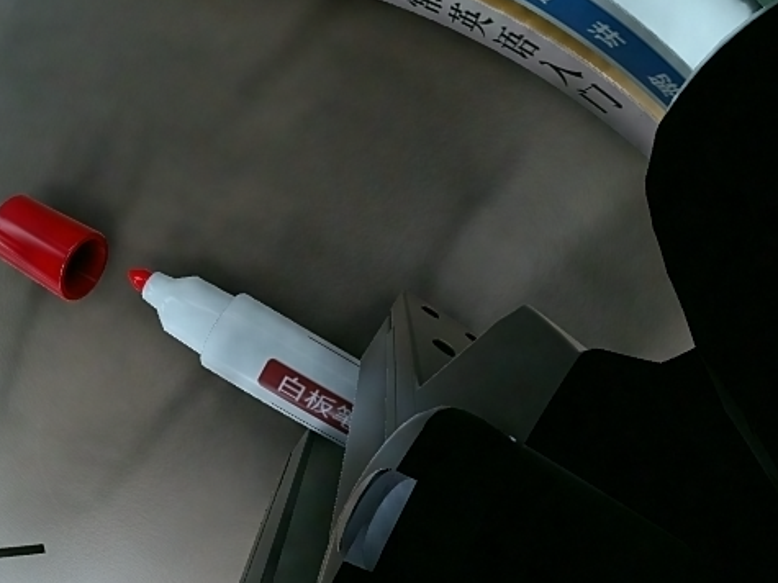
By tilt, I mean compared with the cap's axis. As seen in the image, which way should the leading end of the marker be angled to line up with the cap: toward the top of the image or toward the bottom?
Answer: bottom
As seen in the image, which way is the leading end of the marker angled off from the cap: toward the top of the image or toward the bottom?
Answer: top
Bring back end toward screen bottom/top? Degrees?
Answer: Toward screen top, 4°
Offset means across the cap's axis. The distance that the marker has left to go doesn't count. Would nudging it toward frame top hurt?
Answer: Yes
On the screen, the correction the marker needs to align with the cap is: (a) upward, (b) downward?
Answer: (b) downward
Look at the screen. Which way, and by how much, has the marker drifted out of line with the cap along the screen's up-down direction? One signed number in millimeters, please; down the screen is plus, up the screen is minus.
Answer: -4 mm
